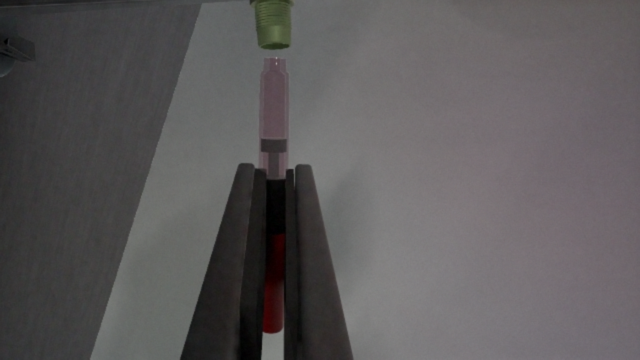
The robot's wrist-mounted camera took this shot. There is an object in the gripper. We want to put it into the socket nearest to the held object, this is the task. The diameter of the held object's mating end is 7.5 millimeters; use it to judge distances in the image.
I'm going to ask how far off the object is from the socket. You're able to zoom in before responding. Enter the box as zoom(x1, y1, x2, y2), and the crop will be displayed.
zoom(160, 0, 370, 210)
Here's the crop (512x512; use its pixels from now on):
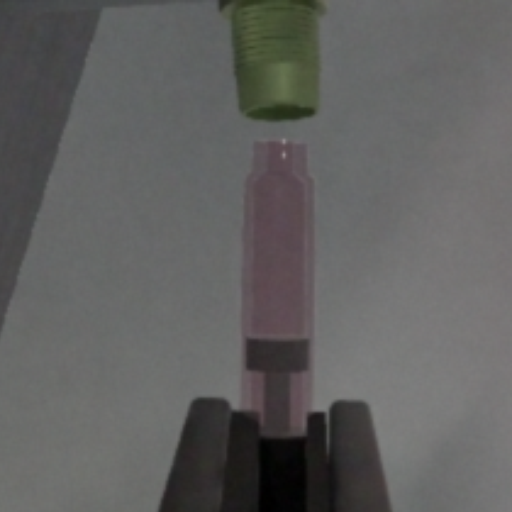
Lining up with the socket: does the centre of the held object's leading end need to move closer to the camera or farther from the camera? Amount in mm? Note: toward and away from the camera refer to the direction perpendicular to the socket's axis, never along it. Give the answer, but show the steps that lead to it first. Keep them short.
Leading end at [280, 141], socket at [280, 113]
Gap along the axis ≈ 3.4 mm
Pushed straight in, it lands at [278, 106]
Its miss has a component of 6.6 px closer to the camera
Scale that way ≈ 2.17 px/mm
Offset = 6.6 / 2.17 = 3.0 mm
=> 3.0 mm farther
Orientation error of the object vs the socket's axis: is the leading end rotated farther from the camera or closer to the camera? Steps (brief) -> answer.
If it were straight, the object would be seen about 79° from end-on
It's seen about 87° from end-on
Its rear end leans 87 - 79 = 8° farther from the camera, so its leading end points closer to the camera
=> closer
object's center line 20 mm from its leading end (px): [278, 339]
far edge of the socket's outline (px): [280, 120]
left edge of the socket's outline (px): [244, 114]
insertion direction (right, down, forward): [-0.06, -1.00, -0.04]
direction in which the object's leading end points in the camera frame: [0.03, -0.98, -0.17]
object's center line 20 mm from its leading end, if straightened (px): [292, 340]
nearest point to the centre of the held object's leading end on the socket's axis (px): [282, 147]
